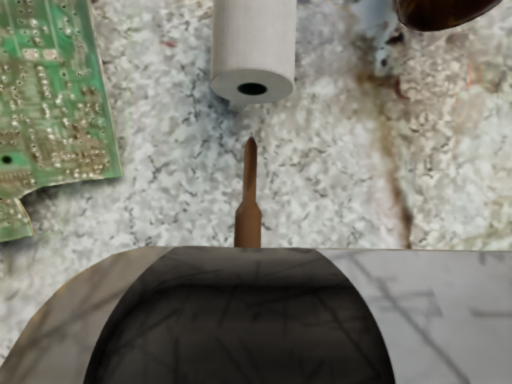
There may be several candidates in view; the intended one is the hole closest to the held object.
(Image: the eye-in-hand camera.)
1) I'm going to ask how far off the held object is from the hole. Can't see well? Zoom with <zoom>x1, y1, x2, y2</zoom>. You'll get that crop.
<zoom>180, 30, 370, 220</zoom>
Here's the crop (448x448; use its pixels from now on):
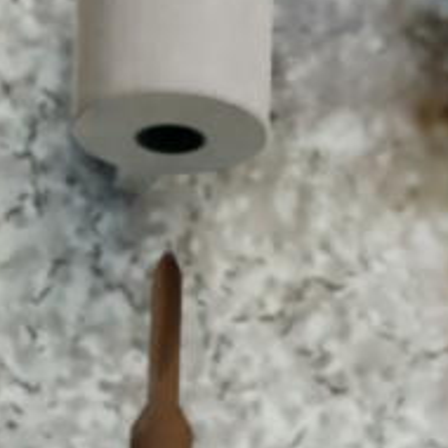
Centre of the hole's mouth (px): [170, 140]
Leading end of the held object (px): [169, 237]
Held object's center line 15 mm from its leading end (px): [165, 323]
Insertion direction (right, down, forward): [0.03, -1.00, 0.00]
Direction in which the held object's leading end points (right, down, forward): [0.03, -0.98, 0.21]
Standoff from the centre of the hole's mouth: 19 mm
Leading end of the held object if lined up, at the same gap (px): [167, 245]
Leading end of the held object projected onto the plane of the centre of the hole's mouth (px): [172, 124]

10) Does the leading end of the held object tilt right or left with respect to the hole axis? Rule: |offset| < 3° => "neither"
neither

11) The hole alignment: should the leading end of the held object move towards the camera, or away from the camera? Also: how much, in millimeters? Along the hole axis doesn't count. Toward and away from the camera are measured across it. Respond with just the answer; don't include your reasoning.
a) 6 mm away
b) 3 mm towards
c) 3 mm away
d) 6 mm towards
a

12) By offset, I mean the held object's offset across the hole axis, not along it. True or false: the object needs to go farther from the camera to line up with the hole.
True

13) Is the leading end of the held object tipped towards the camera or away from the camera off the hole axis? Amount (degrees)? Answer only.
Away, 12.3°

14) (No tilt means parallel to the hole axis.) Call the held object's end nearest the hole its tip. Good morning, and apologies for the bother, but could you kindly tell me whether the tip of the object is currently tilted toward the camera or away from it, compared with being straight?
Away
